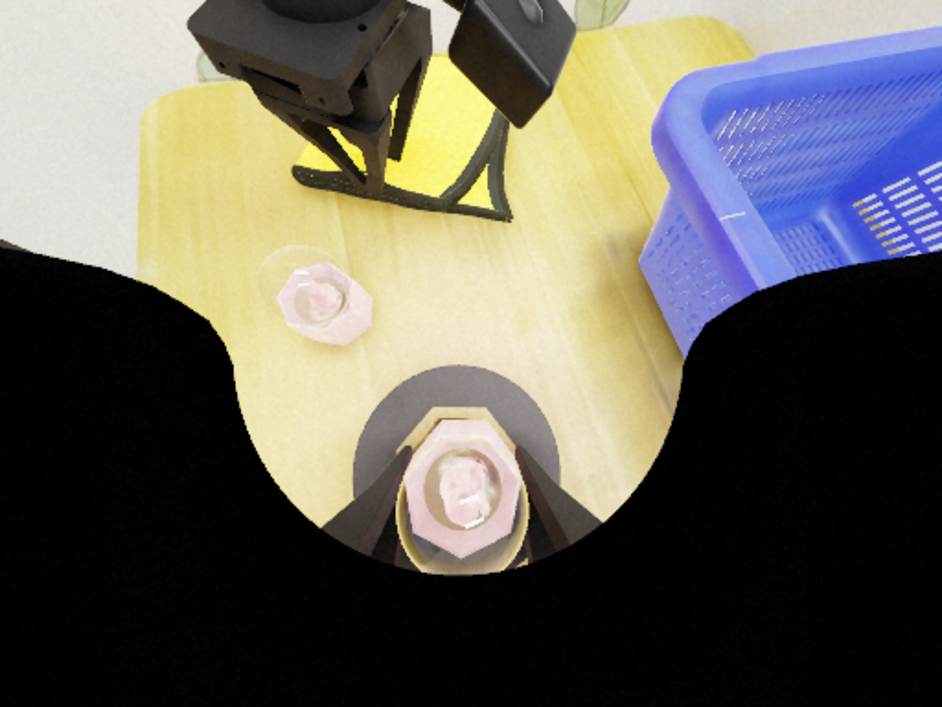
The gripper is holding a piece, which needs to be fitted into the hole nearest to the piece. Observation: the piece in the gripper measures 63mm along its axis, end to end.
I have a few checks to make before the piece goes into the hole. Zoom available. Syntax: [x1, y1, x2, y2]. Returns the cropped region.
[350, 400, 560, 610]
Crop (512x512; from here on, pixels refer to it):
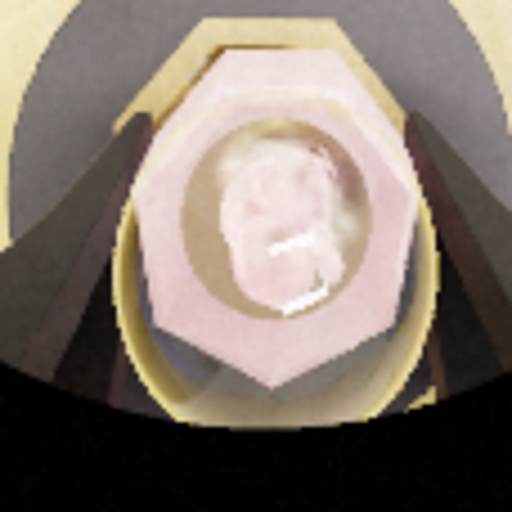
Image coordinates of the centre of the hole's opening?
[265, 162]
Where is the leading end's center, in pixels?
[278, 167]
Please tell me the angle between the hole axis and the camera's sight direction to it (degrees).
7°
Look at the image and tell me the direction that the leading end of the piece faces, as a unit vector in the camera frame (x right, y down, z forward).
[-0.03, 0.15, 0.99]
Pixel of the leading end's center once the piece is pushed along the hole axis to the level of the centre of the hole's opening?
[278, 164]
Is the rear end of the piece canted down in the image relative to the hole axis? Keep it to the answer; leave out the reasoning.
Yes
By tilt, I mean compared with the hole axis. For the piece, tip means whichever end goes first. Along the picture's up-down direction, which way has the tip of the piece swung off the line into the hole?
Upward
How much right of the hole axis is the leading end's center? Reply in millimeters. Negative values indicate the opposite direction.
2.7
